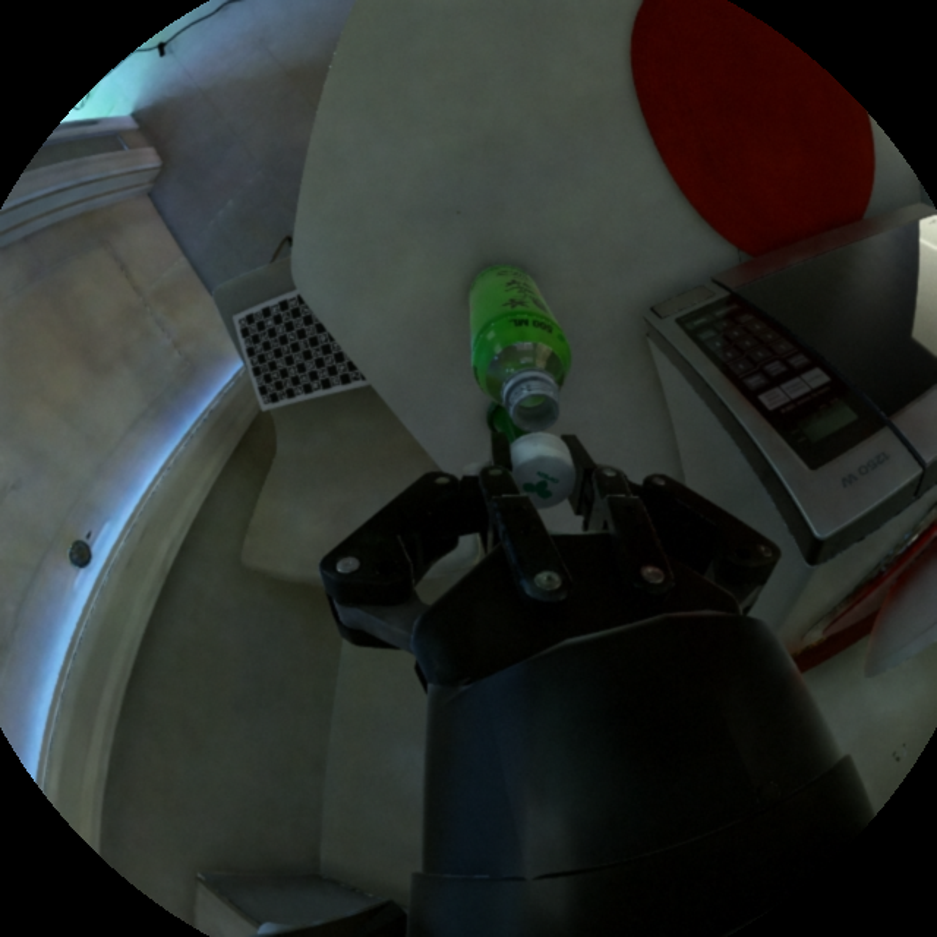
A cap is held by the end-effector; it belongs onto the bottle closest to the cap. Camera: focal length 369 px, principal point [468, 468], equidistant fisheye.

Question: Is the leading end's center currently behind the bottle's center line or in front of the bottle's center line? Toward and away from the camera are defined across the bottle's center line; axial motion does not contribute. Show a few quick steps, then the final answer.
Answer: Leading end at [536, 459], bottle at [535, 413]
Gap along the axis ≈ 35.7 mm
Pushed straight on, it lands at [526, 412]
Its miss has a component of 3.2 px toward the viewer
Scale that way ≈ 1.55 px/mm
Offset = 3.2 / 1.55 = 2.1 mm
Final answer: in front
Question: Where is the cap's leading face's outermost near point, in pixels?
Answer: [530, 432]
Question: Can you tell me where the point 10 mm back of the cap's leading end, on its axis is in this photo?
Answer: [539, 473]
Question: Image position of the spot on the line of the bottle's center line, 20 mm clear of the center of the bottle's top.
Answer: [541, 438]
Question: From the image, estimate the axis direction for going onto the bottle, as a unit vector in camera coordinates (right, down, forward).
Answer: [0.00, -0.70, 0.72]
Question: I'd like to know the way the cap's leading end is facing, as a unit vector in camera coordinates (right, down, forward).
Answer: [0.01, -0.61, 0.79]
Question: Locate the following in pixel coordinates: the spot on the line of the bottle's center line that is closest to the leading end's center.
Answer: [547, 460]
